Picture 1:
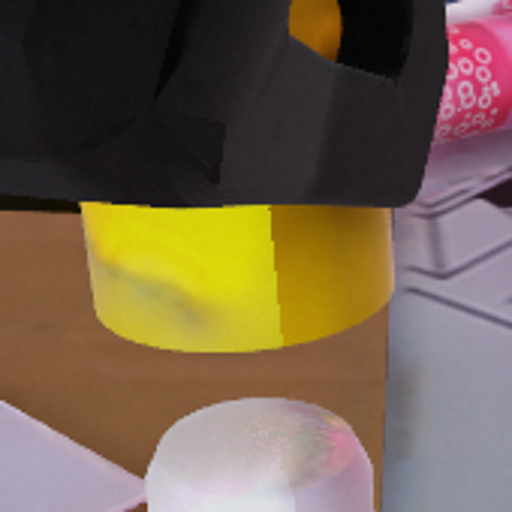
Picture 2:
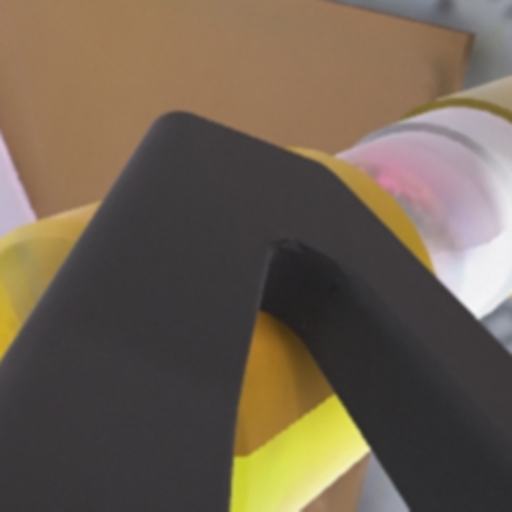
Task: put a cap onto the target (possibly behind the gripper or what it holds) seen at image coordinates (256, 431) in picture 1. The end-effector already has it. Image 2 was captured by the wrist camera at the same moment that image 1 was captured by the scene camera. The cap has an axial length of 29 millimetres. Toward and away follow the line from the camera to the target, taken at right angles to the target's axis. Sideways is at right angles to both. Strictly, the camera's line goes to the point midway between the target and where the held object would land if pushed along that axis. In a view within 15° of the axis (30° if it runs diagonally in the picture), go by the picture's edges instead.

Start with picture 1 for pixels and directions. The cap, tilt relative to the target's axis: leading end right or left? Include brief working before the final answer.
Leading end at [246, 291]
10 mm back along its center line: [234, 182]
If it were straight, that would be at [239, 184]
The difference has a component of 4.5 px left
At about 12.0 px/mm, that's 4.5 / 12.0 = 0.4 mm
Its back end leans asin(0.4 / 10) = 2° that way, so its leading end points right
=> right
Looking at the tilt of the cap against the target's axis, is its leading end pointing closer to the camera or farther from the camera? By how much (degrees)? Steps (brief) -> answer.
Leading end at [246, 291]
10 mm back along its center line: [234, 182]
If it were straight, that would be at [239, 184]
The difference has a component of 2.8 px farther from the camera
At about 4.59 px/mm, that's 2.8 / 4.59 = 0.6 mm
Its back end leans asin(0.6 / 10) = 3° that way, so its leading end points closer to the camera
=> 3° closer
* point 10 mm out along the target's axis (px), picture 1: [250, 332]
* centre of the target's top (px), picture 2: [367, 255]
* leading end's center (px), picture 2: [302, 295]
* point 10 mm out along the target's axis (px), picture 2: [322, 281]
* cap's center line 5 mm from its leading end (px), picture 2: [271, 312]
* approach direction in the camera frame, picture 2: [0.54, -0.05, 0.84]
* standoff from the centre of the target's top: 14.0 mm
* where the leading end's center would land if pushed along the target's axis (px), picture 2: [368, 257]
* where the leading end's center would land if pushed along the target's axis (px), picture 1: [255, 431]
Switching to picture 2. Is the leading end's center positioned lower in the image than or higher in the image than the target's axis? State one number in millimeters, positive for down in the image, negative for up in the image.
0.2
